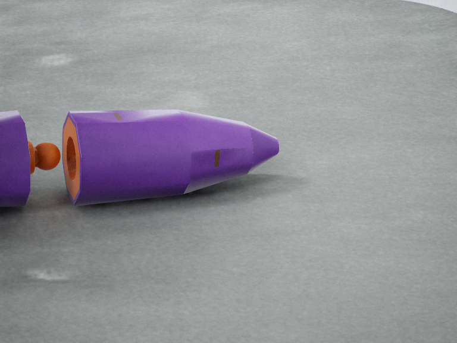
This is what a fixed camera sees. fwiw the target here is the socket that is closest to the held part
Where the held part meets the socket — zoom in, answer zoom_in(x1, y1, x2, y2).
zoom_in(0, 90, 110, 200)
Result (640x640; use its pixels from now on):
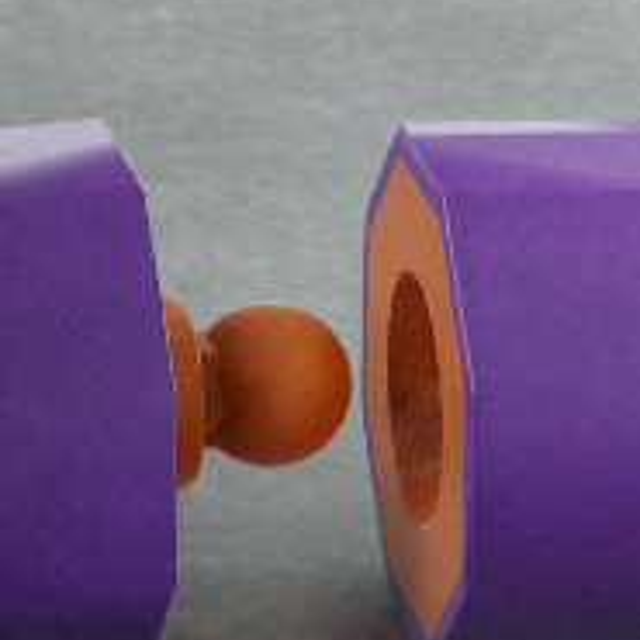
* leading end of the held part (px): (350,378)
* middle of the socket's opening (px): (416,398)
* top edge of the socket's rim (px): (407,272)
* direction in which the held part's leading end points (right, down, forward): [0.96, -0.08, 0.28]
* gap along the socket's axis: 4.4 mm
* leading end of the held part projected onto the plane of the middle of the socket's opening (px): (415,373)

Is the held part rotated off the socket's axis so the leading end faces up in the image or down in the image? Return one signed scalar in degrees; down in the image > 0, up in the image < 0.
0

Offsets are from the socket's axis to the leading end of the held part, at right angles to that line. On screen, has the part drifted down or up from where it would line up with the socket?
Up
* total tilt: 0 deg
